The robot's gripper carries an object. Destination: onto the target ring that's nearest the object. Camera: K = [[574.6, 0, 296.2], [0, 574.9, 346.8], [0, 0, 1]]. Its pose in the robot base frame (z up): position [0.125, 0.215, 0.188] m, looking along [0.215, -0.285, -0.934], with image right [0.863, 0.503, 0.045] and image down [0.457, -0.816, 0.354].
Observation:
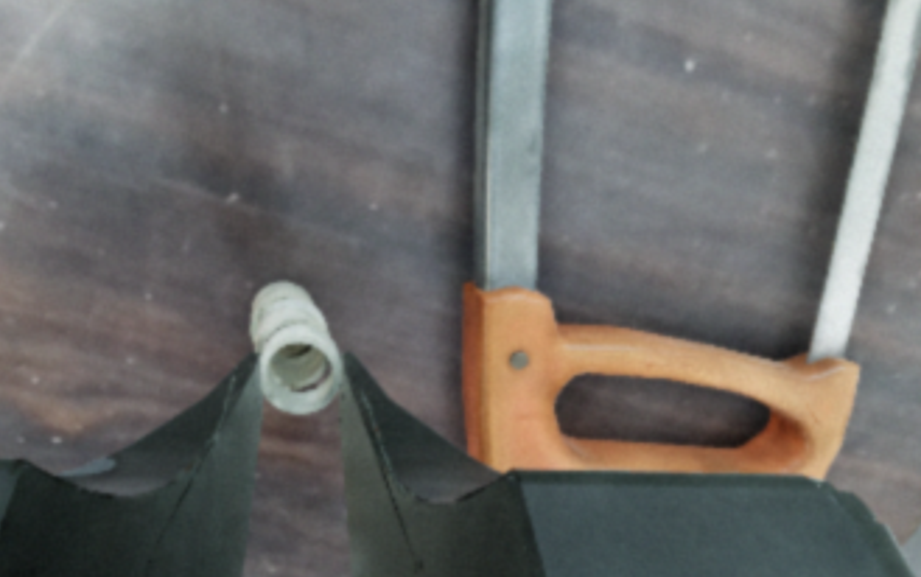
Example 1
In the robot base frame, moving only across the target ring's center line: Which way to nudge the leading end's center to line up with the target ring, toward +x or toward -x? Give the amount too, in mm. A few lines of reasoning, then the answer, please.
Move to the right ≈ -1.7 mm, along [0.80, 0.60, 0.00]
Move away from the viewer ≈ -0.6 mm, along [0.60, -0.80, 0.00]
x: -1.7 × 0.8 + -0.6 × 0.6 = -1.7 mm
Answer: 1.7 mm -x
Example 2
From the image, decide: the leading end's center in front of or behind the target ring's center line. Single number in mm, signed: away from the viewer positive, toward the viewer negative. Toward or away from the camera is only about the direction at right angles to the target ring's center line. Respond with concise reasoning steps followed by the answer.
Leading end at (300, 362), target ring at (293, 354)
Gap along the axis ≈ 5.0 mm
Pushed straight on, it lands at (299, 355)
Its miss has a component of 1.9 px away from the viewer
Scale that way ≈ 3.37 px/mm
Offset = 1.9 / 3.37 = 0.6 mm
Answer: +0.6
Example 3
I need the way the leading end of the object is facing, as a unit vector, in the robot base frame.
[0.10, -0.01, -1.00]
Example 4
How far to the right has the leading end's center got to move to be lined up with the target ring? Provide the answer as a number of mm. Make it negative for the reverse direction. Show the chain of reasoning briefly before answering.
Leading end at (300, 362), target ring at (293, 354)
Gap along the axis ≈ 5.0 mm
Pushed straight on, it lands at (299, 355)
Its miss has a component of 6.1 px to the right
Scale that way ≈ 3.62 px/mm
Offset = 6.1 / 3.62 = 1.7 mm
Answer: -1.7
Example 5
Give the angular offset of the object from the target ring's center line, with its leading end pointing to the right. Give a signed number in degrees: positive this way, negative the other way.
+4
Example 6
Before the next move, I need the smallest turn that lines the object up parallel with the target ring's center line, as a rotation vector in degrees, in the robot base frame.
[1, 6, 0]
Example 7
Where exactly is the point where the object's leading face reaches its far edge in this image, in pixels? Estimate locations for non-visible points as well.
(304, 398)
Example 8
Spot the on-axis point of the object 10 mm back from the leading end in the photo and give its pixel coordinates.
(299, 375)
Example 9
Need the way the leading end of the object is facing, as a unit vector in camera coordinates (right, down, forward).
[0.04, -0.30, 0.95]
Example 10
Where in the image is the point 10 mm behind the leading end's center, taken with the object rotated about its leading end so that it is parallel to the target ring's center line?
(302, 377)
